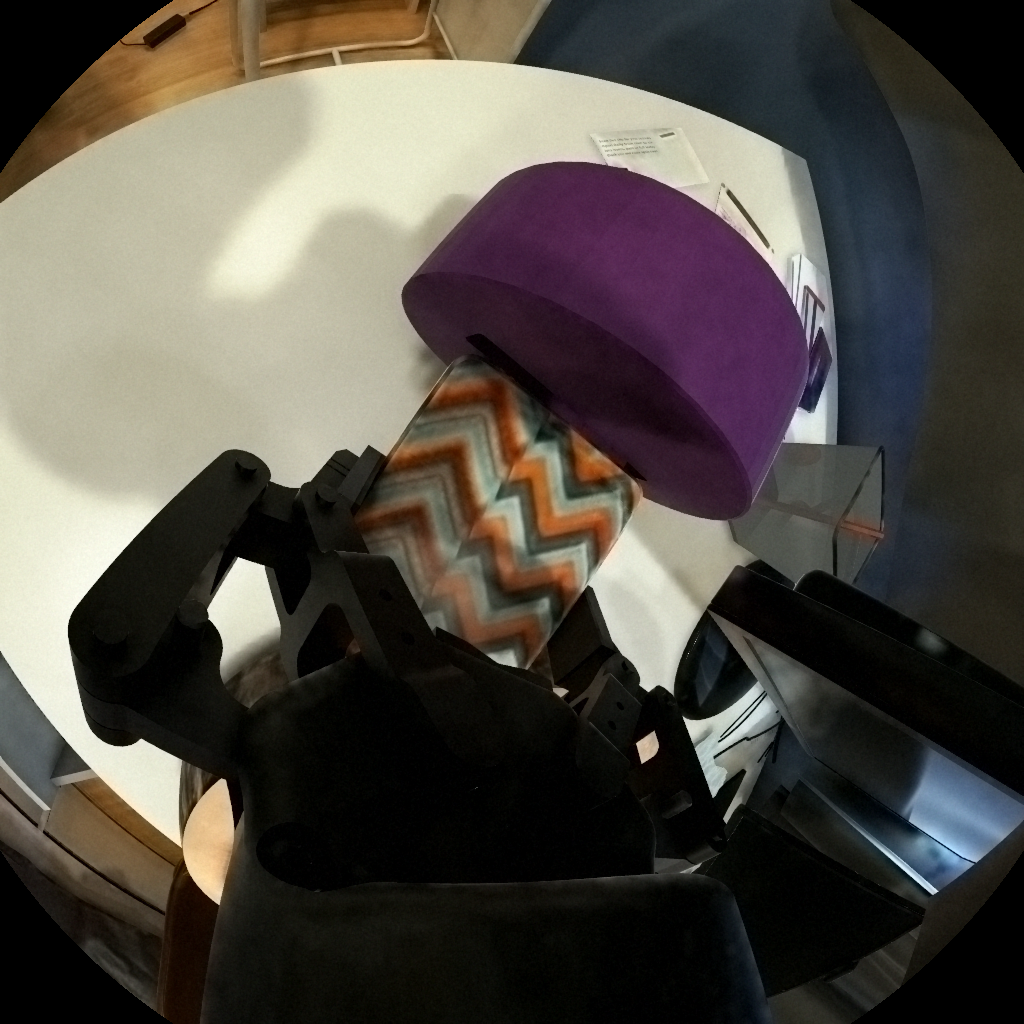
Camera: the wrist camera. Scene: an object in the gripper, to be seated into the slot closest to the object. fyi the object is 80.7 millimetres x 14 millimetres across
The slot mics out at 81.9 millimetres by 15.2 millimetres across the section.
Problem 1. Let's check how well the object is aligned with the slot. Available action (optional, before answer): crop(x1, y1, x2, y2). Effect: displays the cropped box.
crop(320, 240, 770, 690)
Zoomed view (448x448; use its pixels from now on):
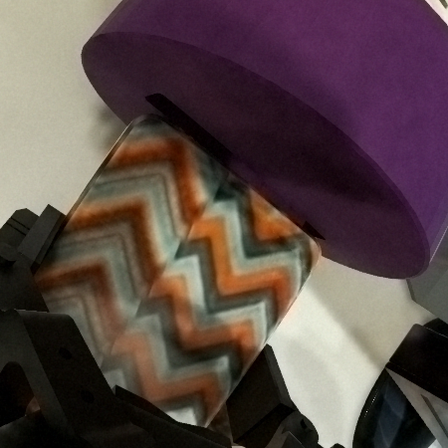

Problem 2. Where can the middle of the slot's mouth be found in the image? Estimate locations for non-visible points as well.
(244, 173)

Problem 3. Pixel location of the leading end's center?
(239, 180)

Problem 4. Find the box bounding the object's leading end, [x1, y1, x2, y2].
[145, 108, 325, 244]

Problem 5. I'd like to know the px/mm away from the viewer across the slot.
0.8

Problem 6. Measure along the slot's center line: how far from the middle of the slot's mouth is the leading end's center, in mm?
3 mm

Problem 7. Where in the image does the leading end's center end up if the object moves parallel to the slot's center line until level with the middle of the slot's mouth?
(243, 174)

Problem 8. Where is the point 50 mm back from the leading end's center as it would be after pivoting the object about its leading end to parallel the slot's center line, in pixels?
(157, 305)

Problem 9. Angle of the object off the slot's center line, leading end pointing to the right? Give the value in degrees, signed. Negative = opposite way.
1

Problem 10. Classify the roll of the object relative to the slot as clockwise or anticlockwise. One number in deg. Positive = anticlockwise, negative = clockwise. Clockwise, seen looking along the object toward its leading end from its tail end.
11

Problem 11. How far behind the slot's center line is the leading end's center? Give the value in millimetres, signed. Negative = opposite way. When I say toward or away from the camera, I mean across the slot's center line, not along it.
2

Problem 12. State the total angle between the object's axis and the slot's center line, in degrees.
1°

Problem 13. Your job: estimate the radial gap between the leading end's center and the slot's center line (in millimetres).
2 mm
